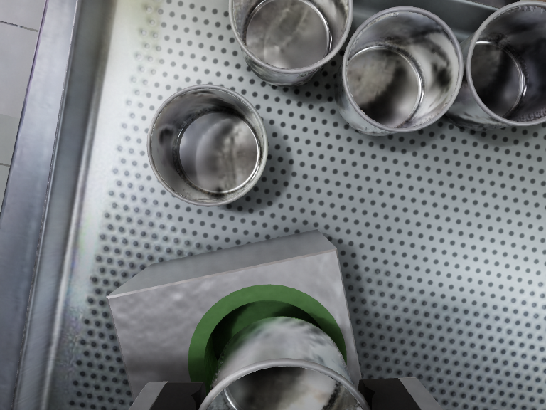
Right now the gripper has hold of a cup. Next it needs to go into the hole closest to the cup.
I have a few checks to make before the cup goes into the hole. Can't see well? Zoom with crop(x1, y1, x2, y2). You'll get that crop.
crop(160, 170, 400, 410)
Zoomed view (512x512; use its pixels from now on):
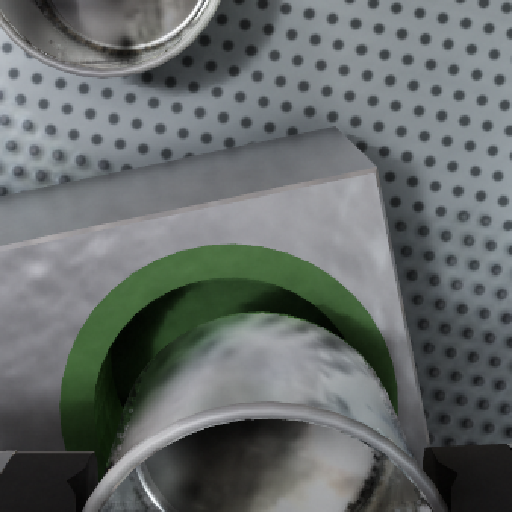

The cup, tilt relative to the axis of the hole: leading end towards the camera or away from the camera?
towards

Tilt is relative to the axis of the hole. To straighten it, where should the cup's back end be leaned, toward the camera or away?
It should be leaned toward the camera.

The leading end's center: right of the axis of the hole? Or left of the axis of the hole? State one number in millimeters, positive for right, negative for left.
4

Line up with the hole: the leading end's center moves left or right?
left
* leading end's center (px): (257, 433)
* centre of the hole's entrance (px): (229, 409)
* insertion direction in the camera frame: [-0.02, -0.08, 1.00]
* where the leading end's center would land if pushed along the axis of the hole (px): (255, 409)
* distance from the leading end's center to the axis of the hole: 4 mm
